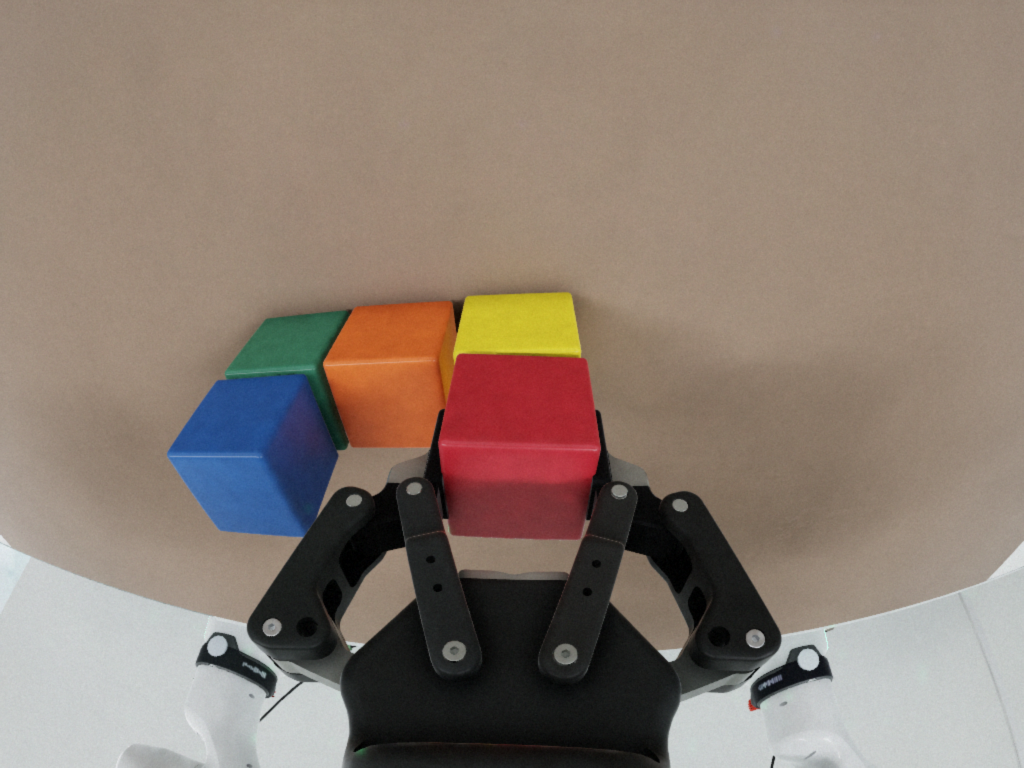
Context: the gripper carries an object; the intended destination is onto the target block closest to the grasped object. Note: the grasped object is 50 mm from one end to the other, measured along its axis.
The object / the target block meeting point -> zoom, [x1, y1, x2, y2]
[380, 240, 660, 520]
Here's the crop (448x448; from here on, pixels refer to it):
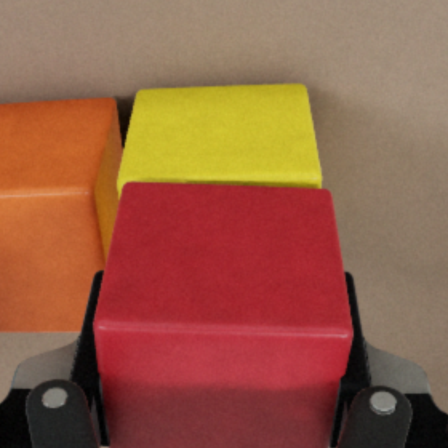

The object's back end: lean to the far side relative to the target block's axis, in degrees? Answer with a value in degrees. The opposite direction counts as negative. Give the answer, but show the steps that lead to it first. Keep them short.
Leading end at (224,262)
30 mm back along its center line: (221,347)
If it were straight, that would be at (222,347)
The difference has a component of 0.1 px to the near side
At about 3.08 px/mm, that's 0.1 / 3.08 = 0.0 mm
Its back end leans asin(0.0 / 30) = 0° that way
Answer: 0

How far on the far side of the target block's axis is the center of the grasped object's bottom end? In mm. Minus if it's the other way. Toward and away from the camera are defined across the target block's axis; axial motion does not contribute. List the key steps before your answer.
Leading end at (224,262), target block at (223,258)
Gap along the axis ≈ 1.8 mm
Pushed straight on, it lands at (224,257)
Its miss has a component of 0.9 px to the near side
Scale that way ≈ 3.02 px/mm
Offset = 0.9 / 3.02 = 0.3 mm
Answer: -0.3

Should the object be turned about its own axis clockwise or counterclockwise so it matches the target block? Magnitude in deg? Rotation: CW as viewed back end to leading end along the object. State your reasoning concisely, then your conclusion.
Across its leading end, its midline runs from (127,258) to (320,265)
Matched to the target block, that would run from (127,264) to (321,260)
So it's rolled about 4° clockwise
Answer: 4 deg counterclockwise

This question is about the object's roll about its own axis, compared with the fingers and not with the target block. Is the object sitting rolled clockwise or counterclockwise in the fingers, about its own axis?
clockwise

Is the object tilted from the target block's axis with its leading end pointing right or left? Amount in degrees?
1 deg right

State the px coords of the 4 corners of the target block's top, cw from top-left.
(115,181), (322,175), (316,325), (138,329)

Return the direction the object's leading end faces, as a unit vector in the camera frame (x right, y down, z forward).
[0.03, -0.60, 0.80]

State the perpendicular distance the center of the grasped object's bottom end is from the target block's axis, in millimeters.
0.4
